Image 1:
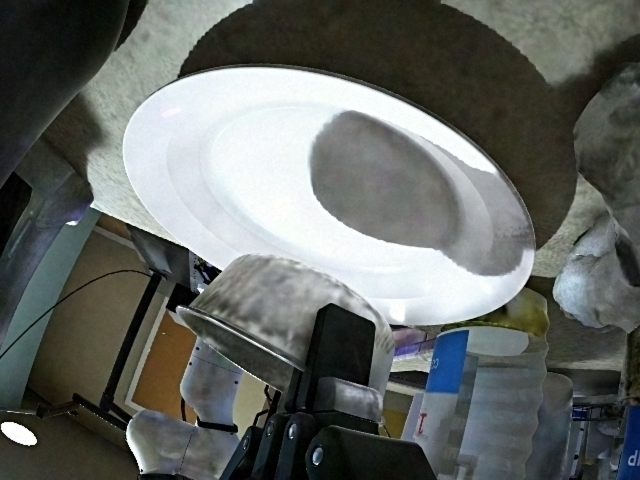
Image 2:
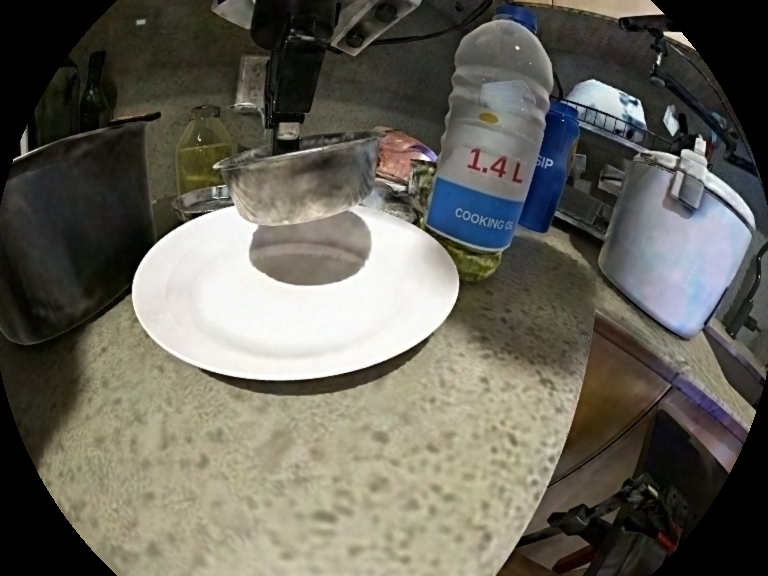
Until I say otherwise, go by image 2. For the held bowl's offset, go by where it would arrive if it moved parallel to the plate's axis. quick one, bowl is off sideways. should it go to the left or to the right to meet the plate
to the left
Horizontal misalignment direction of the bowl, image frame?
right
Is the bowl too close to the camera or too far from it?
Too far
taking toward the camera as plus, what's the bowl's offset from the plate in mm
-7 mm
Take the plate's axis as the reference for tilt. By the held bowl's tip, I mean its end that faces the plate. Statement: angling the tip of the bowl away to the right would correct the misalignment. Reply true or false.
false
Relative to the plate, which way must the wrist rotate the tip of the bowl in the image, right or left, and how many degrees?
Left, 13 degrees
